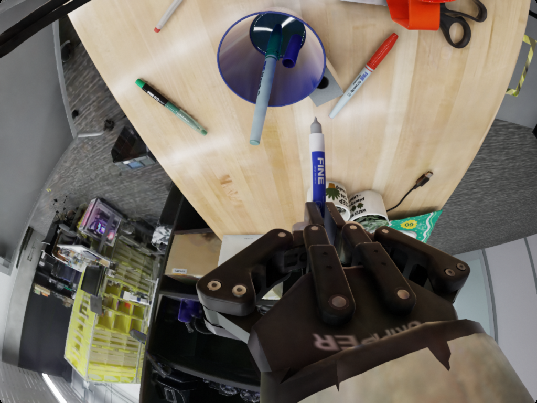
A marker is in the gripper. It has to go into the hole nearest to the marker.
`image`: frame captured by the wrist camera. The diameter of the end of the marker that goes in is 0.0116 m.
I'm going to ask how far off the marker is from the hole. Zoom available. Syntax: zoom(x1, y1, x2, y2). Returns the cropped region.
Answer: zoom(250, 60, 400, 210)
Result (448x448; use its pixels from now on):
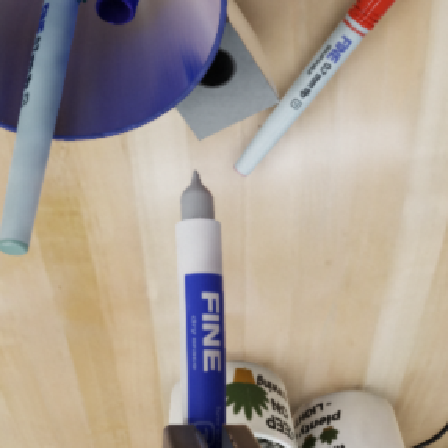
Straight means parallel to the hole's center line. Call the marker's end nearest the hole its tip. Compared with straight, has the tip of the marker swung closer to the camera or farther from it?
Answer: closer
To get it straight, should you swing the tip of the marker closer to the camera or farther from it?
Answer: farther
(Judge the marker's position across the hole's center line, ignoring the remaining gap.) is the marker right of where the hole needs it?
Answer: no
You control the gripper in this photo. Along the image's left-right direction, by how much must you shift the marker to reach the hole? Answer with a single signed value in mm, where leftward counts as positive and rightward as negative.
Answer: -9 mm
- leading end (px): (195, 170)
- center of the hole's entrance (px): (212, 67)
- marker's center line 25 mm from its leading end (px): (199, 263)
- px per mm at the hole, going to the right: 3.1
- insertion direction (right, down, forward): [0.09, -0.83, 0.55]
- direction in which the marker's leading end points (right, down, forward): [0.00, -1.00, 0.00]
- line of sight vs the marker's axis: 69°
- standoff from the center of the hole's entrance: 59 mm
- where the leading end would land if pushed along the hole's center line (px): (183, 69)
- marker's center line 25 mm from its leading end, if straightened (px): (201, 232)
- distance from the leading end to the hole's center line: 9 mm
